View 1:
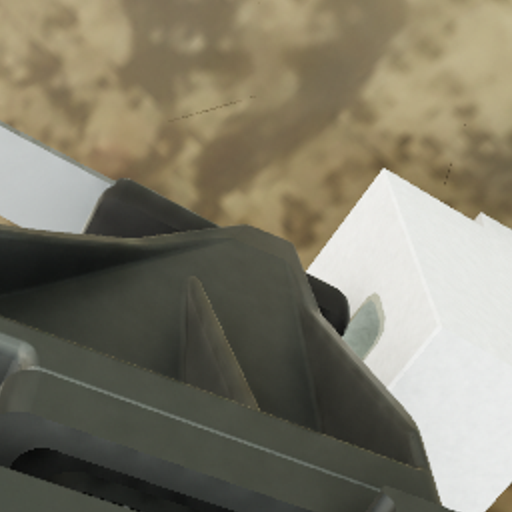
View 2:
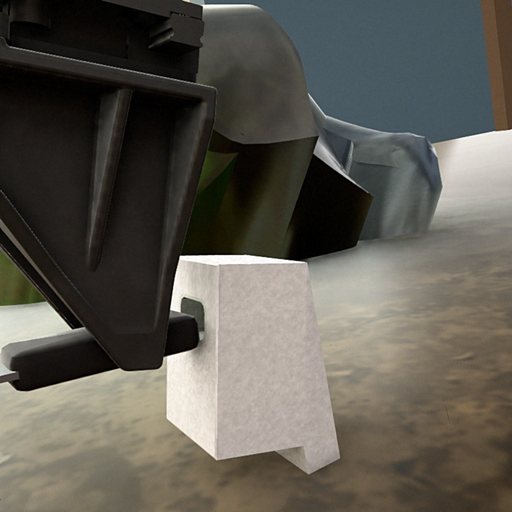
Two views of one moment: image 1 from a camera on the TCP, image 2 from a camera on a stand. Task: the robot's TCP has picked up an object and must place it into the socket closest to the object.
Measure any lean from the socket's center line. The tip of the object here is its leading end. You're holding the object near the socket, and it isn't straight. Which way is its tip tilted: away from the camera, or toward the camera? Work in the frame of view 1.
toward

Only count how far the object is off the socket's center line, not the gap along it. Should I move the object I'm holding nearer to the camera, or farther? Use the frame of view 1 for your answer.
I should move it nearer.

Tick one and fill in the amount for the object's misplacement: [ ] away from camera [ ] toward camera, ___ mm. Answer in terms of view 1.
Away from camera, 3.2 mm
